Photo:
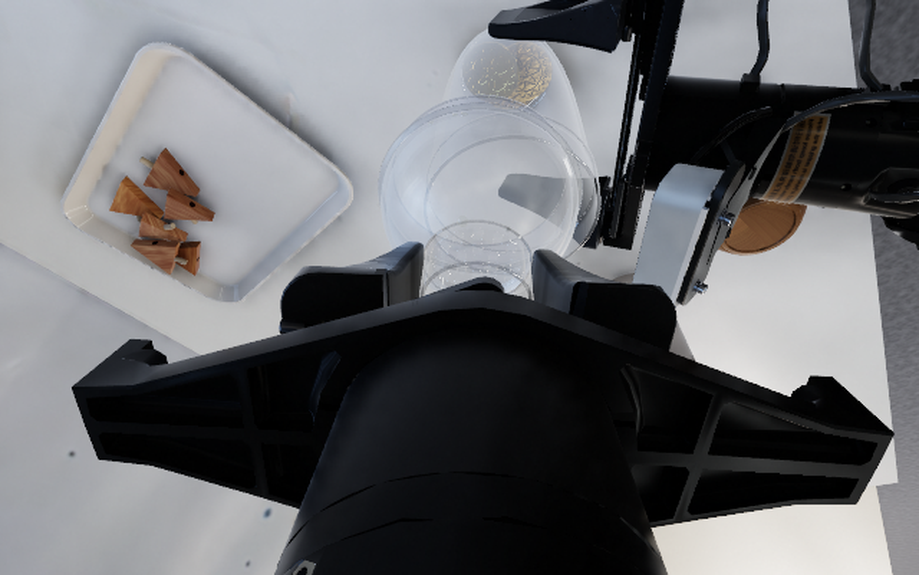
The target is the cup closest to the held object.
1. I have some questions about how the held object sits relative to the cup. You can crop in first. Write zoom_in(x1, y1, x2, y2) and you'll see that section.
zoom_in(260, 0, 740, 480)
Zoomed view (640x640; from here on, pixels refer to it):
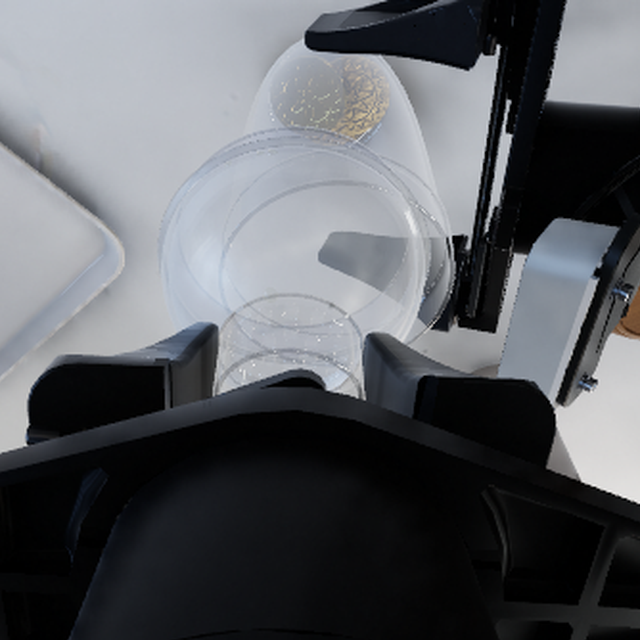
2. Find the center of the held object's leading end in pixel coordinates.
[293, 239]
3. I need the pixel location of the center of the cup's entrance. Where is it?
[334, 286]
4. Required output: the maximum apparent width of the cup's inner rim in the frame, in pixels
228
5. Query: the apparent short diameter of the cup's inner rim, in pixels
178
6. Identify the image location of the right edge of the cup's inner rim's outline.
[449, 284]
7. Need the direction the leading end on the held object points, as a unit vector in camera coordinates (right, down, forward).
[0.05, -0.72, 0.69]
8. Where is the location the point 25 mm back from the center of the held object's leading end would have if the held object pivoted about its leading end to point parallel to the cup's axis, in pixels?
[291, 287]
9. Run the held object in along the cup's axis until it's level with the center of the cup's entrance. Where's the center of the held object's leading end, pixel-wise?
[293, 235]
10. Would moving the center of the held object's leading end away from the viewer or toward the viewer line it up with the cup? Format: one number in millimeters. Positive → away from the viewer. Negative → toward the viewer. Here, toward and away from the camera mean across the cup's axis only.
+22.2
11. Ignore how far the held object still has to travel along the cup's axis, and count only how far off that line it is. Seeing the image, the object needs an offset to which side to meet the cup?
The right
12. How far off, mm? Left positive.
14.3 mm
